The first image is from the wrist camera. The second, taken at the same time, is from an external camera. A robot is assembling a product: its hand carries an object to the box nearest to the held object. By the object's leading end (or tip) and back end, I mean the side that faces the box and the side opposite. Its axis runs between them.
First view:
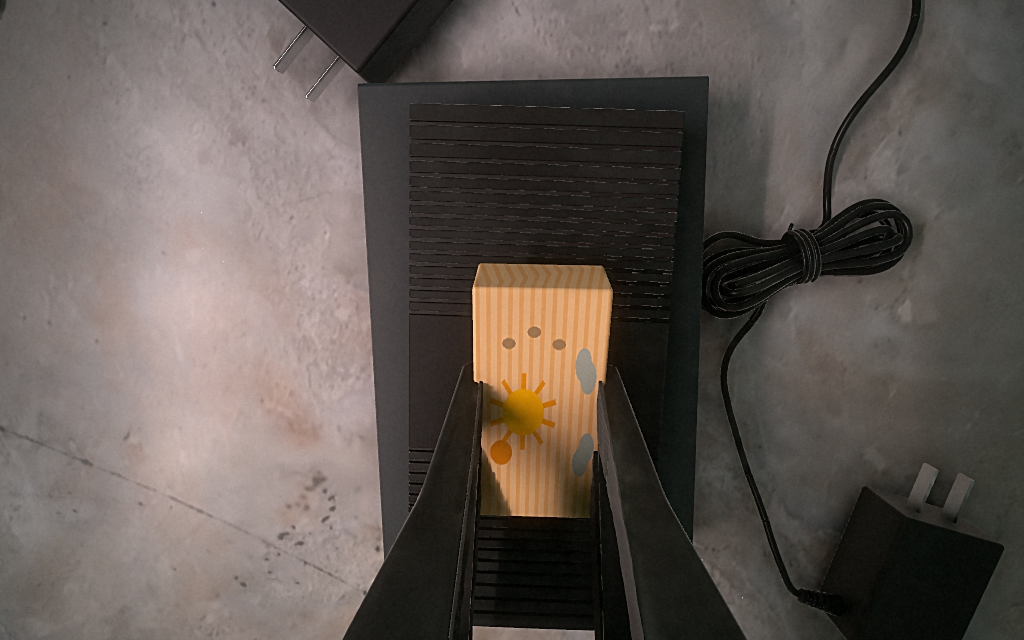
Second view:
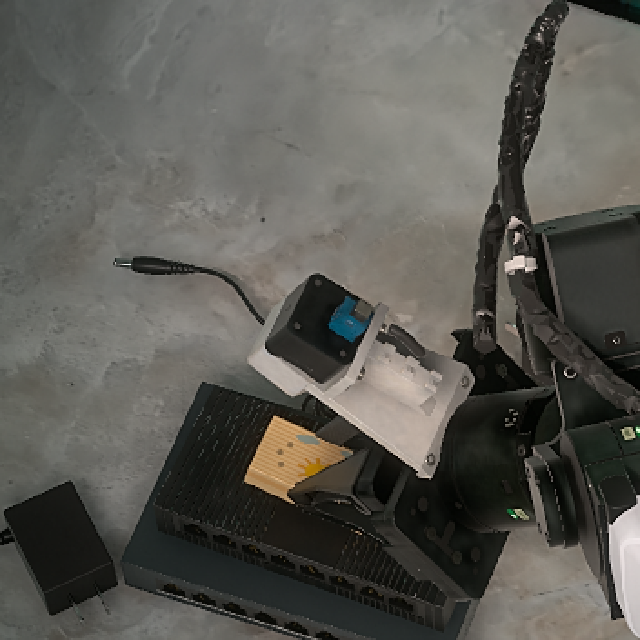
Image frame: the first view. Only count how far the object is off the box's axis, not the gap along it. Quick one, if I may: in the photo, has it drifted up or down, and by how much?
Up, 4.9 mm
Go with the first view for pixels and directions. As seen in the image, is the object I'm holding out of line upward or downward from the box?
upward
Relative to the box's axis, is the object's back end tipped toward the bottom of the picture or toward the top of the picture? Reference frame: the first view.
down
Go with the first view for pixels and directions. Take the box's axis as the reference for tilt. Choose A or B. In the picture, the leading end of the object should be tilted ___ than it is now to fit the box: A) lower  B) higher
A
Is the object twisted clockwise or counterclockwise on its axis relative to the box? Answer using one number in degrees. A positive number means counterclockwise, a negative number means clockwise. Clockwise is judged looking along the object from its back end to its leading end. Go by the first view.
+0.8
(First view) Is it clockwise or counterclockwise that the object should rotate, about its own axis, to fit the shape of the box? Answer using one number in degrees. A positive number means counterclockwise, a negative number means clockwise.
-0.8
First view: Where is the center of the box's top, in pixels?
(536, 387)
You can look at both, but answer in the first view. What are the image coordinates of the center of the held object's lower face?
(537, 376)
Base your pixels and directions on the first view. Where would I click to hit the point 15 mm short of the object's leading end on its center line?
(538, 409)
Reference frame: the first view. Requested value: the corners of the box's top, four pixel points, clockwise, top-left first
(407, 101), (687, 109), (647, 634), (406, 624)
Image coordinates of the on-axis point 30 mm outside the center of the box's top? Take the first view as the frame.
(539, 426)
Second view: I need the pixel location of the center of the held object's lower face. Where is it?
(315, 482)
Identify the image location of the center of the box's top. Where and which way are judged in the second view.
(326, 493)
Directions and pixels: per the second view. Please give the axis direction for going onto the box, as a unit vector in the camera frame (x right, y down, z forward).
[-0.02, 0.53, 0.85]
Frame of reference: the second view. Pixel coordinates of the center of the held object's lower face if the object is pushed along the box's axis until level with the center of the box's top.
(316, 490)
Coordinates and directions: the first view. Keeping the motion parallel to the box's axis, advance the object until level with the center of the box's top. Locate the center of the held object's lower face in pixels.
(536, 368)
